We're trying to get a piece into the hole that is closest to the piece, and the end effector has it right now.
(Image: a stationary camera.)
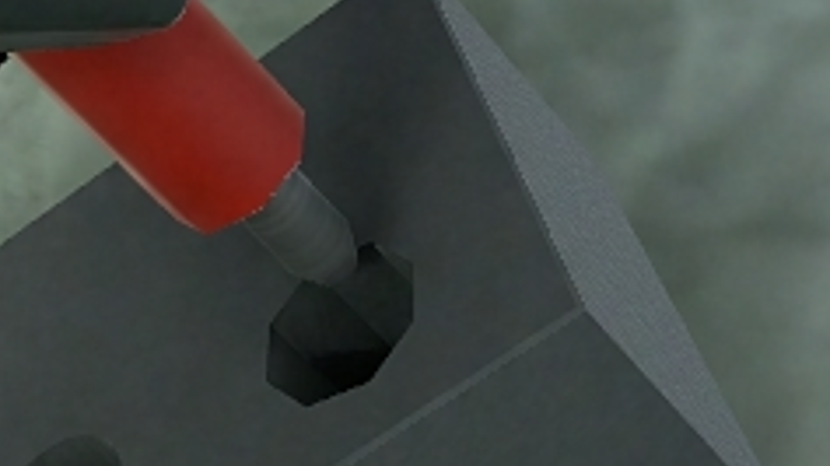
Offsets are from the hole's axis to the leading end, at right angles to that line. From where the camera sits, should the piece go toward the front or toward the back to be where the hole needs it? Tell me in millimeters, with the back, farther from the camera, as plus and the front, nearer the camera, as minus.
-2.1 mm
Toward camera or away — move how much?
2.1 mm toward the camera.
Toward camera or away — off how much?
2.1 mm away from the camera.
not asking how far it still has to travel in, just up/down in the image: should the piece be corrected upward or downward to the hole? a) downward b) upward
a
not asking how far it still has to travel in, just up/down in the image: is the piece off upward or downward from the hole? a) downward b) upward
b
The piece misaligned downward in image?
No
